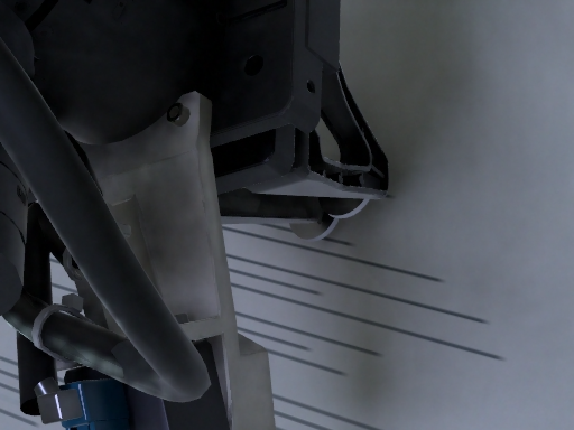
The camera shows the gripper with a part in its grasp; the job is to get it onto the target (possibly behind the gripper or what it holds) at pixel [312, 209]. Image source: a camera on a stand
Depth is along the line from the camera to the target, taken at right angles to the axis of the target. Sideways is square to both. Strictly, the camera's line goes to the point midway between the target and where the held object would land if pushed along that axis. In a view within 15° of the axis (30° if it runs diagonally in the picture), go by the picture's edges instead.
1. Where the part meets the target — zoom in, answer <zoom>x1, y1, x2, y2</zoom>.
<zoom>270, 40, 490, 260</zoom>
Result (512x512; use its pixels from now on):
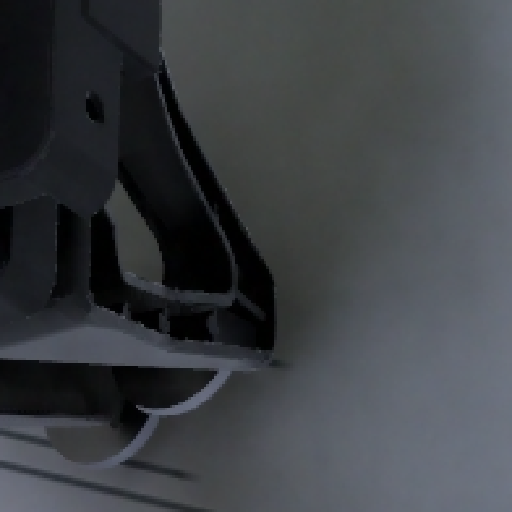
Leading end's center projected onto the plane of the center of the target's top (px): x=189, y=352
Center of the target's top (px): x=99, y=394
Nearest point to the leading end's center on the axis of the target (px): x=95, y=392
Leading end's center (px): x=185, y=350
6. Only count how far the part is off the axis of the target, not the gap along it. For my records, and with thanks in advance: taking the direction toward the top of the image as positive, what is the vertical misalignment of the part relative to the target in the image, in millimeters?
+11 mm
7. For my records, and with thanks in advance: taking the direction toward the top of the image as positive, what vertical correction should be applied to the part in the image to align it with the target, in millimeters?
-11 mm
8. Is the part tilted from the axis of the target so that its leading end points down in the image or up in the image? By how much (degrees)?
6° down
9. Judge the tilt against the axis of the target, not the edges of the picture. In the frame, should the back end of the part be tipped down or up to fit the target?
down
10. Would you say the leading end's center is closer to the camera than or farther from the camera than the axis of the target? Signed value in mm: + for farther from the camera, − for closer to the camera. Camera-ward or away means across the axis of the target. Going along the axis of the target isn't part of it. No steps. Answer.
-11
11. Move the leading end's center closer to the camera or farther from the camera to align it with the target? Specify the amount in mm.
11 mm farther
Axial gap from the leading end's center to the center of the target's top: 1 mm
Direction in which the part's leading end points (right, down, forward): [0.57, 0.39, 0.72]
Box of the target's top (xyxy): [41, 324, 158, 465]
